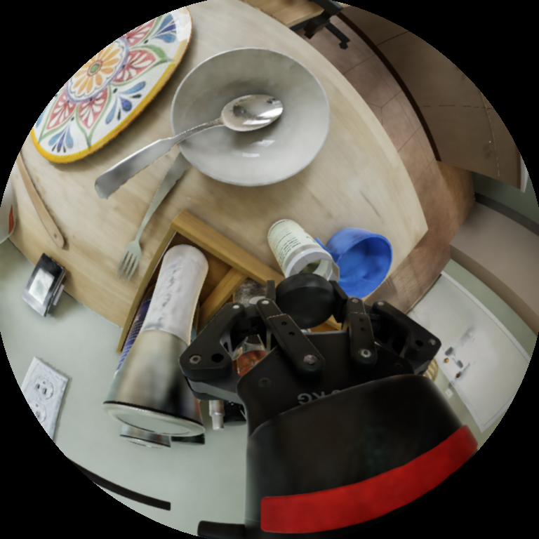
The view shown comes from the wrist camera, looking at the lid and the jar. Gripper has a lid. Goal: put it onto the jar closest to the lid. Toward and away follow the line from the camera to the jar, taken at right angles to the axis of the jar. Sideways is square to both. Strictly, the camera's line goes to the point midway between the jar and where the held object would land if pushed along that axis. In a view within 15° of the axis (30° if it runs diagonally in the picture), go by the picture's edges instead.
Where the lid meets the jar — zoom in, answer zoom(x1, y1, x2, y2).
zoom(230, 240, 360, 370)
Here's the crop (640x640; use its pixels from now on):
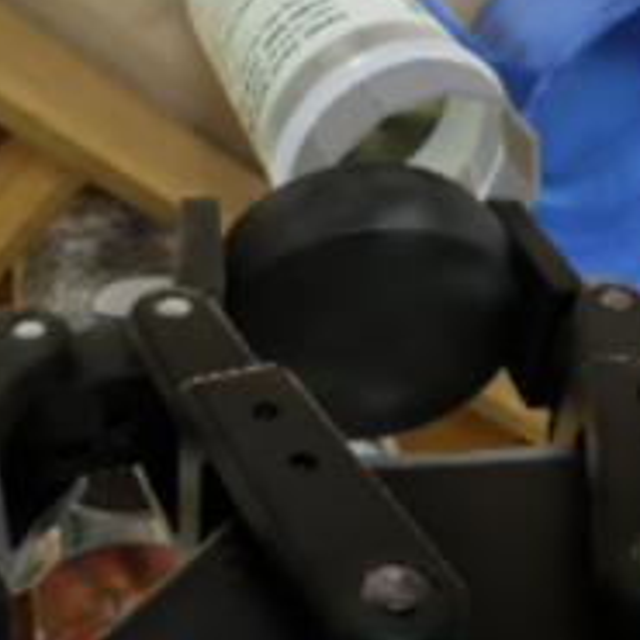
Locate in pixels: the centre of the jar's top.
(429, 203)
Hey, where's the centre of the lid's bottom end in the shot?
(356, 281)
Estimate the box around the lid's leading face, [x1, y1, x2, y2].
[207, 160, 501, 380]
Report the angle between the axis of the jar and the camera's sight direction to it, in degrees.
43.5 degrees
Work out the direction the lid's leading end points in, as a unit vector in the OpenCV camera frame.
[-0.01, -0.58, 0.82]
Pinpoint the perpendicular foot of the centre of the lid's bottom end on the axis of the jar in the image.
(442, 221)
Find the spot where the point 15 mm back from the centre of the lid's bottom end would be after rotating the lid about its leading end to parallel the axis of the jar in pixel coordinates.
(388, 340)
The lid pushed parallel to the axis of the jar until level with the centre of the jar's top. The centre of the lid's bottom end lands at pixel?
(346, 262)
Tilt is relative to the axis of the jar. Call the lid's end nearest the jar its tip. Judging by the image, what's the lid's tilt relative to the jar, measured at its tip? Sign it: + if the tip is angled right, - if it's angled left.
11.7°
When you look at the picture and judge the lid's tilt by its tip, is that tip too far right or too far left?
The tip is too far right.
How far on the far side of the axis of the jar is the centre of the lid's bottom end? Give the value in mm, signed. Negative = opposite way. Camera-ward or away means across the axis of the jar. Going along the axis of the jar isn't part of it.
+1.3
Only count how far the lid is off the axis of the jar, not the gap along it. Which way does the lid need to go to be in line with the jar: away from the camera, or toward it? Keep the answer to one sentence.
It needs to go toward the camera.
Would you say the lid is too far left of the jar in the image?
Yes
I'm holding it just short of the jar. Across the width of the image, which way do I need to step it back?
To the right.
